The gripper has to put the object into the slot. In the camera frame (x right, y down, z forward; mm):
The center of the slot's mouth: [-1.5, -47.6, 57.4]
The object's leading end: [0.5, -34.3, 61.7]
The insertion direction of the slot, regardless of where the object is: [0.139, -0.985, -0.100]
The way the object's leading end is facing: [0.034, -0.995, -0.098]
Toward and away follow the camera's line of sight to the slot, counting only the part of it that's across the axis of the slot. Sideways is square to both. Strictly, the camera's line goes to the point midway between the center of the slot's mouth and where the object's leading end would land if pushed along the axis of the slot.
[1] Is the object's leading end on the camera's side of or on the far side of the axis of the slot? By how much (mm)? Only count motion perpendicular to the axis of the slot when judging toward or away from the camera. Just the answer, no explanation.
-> Far side, 3 mm

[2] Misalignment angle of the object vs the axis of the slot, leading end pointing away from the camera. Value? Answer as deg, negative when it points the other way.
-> 0.7

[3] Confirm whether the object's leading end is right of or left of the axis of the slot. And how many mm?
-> Right, 4 mm

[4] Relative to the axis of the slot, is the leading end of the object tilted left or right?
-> Left
